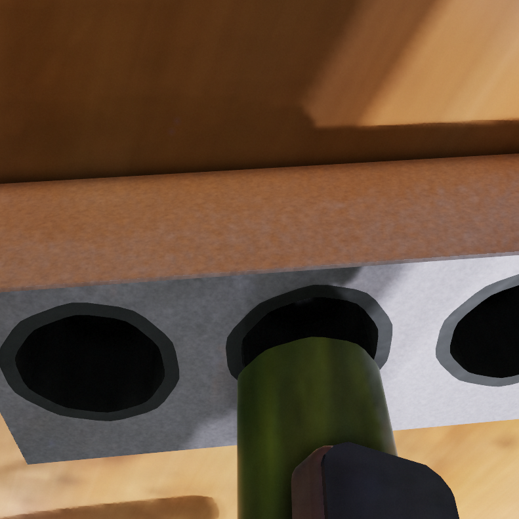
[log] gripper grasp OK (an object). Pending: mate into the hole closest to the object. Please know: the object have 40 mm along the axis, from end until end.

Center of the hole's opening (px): [311, 349]
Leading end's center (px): [309, 386]
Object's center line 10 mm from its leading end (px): [314, 430]
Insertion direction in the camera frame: [-0.11, -0.68, 0.73]
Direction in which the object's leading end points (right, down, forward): [-0.06, -0.71, 0.71]
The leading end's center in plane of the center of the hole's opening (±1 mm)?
No
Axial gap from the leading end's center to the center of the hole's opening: 9.4 mm
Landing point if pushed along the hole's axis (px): [303, 350]
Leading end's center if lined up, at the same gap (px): [318, 385]
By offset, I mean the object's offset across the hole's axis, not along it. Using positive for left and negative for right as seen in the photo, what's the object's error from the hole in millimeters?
+1.6 mm
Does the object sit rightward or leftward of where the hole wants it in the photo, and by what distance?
Leftward, 1.6 mm
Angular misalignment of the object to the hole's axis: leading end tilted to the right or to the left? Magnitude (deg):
Right, 3 degrees
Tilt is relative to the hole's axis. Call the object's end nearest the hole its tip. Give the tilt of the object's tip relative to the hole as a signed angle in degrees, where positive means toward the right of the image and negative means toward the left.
+3°
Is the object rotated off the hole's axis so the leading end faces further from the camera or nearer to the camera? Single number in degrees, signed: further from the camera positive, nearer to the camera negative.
-1
